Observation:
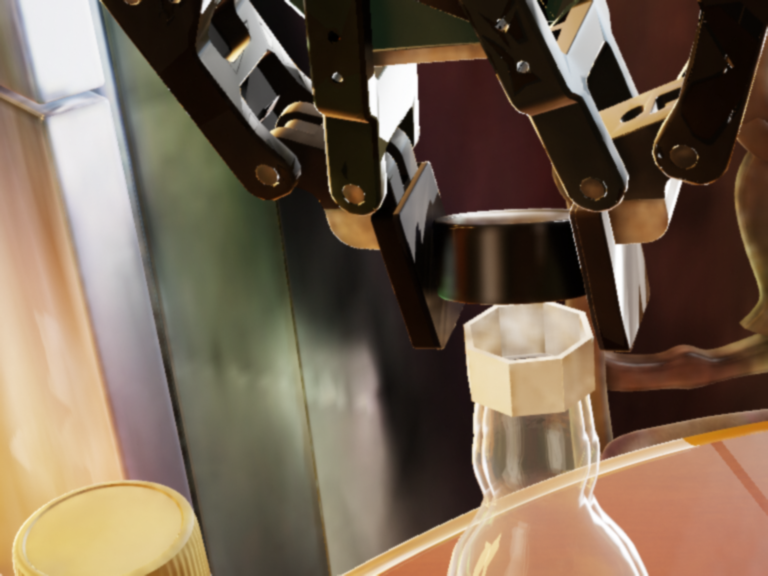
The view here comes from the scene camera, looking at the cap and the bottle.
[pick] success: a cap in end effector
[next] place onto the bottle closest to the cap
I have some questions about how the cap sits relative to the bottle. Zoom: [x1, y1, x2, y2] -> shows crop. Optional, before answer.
[400, 180, 690, 470]
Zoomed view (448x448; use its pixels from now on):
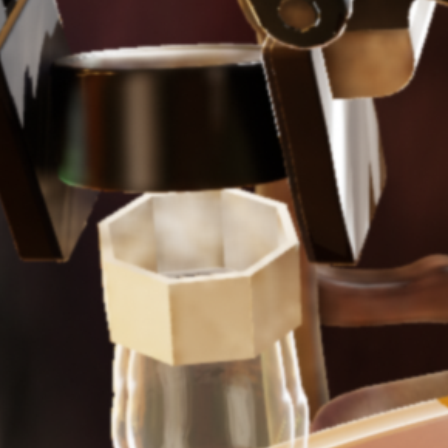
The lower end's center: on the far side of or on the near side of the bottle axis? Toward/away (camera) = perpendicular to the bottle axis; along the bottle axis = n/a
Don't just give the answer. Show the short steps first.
Lower end at [178, 175], bottle at [196, 231]
Gap along the axis ≈ 10.6 mm
Pushed straight on, it lands at [182, 240]
Its miss has a component of 7.4 px to the near side
Scale that way ≈ 3.37 px/mm
Offset = 7.4 / 3.37 = 2.2 mm
Answer: near side
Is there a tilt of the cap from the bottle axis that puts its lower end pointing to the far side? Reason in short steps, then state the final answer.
If it were straight, the cap would be seen about 62° from end-on
It's seen about 81° from end-on
Its upper end leans 81 - 62 = 19° to the far side, so its lower end points to the near side
Answer: no
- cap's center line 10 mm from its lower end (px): [175, 105]
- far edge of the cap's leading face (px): [177, 157]
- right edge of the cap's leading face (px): [303, 169]
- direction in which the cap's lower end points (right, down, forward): [0.06, 0.99, 0.15]
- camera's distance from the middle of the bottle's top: 31.2 cm
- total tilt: 19 degrees
